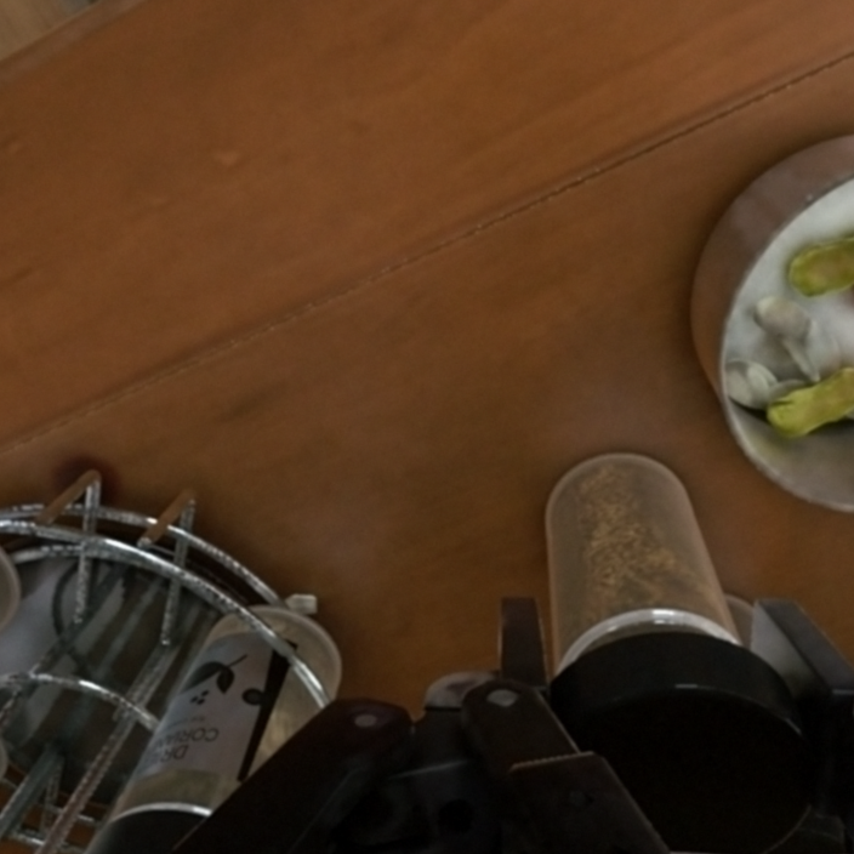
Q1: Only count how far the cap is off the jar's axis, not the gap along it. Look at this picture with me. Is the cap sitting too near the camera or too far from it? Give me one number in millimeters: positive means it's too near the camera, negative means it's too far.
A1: +23.2 mm
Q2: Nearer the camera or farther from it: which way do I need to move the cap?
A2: Farther from it.
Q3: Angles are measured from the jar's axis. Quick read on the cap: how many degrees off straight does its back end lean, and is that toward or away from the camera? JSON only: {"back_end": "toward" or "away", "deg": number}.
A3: {"back_end": "away", "deg": 2.4}
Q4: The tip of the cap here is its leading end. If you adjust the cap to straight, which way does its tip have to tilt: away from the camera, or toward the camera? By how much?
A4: Away from the camera, 2.4 degrees
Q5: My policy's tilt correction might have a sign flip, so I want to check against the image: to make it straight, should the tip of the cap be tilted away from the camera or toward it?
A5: The tip should be tilted away from the camera.
